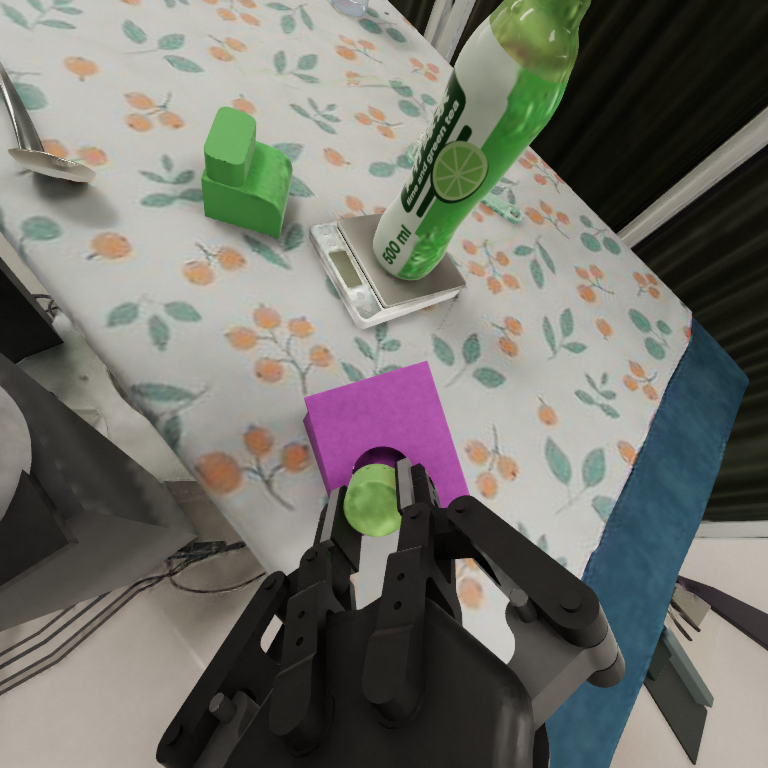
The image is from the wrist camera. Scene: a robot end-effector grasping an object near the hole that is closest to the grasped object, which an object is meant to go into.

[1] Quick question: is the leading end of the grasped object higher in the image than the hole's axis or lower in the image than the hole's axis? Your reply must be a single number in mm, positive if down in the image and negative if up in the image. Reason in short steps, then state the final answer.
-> Leading end at (378, 491), hole at (382, 478)
Gap along the axis ≈ 13.3 mm
Pushed straight in, it lands at (378, 486)
Its miss has a component of 8.0 px down in the image
Scale that way ≈ 1.88 px/mm
Offset = 8.0 / 1.88 = 4.3 mm
Final answer: 4.3

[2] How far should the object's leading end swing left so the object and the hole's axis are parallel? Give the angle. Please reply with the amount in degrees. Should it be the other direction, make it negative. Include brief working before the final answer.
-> Leading end at (378, 491)
10 mm back along its center line: (376, 501)
If it were straight, that would be at (378, 495)
The difference has a component of 1.7 px left
At about 2.09 px/mm, that's 1.7 / 2.09 = 0.8 mm
Its rear end leans asin(0.8 / 10) = 5° that way, so its leading end points right
Final answer: 5

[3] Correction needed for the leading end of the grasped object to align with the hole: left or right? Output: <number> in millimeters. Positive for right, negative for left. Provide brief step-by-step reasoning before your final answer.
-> Leading end at (378, 491), hole at (382, 478)
Gap along the axis ≈ 13.3 mm
Pushed straight in, it lands at (378, 486)
Its miss has a component of 4.4 px left
Scale that way ≈ 1.85 px/mm
Offset = 4.4 / 1.85 = 2.4 mm
Final answer: 2.4

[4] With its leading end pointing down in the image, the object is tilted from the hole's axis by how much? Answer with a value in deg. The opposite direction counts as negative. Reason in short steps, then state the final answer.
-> Leading end at (378, 491)
10 mm back along its center line: (376, 501)
If it were straight, that would be at (378, 495)
The difference has a component of 6.7 px down in the image
At about 2.14 px/mm, that's 6.7 / 2.14 = 3.1 mm
Its rear end leans asin(3.1 / 10) = 18° that way, so its leading end points up in the image
Final answer: -18
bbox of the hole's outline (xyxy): [351, 446, 414, 510]
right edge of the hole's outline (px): (414, 478)
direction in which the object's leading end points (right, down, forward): [0.08, -0.23, 0.97]
